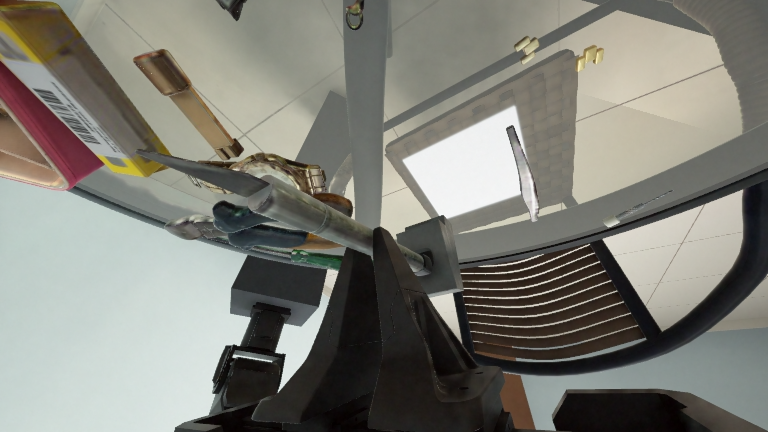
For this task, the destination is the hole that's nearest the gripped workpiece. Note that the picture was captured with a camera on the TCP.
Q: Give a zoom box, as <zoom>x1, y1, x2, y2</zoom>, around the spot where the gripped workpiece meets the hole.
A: <zoom>370, 220, 470, 320</zoom>
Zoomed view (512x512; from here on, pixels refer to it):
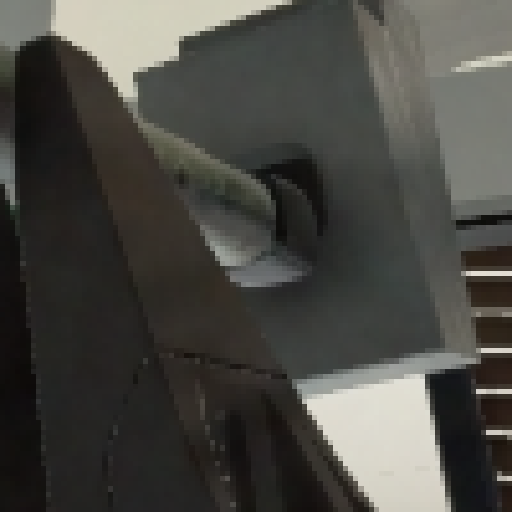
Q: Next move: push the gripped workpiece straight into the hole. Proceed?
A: Not yet. Move the gripped workpiece 0.5 cm up in the image and 0.4 cm away from the camera. Then guide it straight in.
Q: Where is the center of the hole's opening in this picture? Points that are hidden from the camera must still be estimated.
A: (267, 200)
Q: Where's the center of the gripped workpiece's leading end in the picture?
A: (273, 238)
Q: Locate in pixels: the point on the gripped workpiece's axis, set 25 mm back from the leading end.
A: (200, 205)
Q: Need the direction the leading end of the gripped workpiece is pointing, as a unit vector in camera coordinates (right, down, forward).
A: [0.52, 0.34, 0.78]
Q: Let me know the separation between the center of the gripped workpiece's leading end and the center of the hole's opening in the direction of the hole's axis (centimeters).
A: 0.2 cm
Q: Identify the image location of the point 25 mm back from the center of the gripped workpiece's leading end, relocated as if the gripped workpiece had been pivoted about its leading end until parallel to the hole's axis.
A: (200, 208)
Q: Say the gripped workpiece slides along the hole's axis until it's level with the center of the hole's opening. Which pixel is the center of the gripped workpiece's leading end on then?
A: (279, 240)
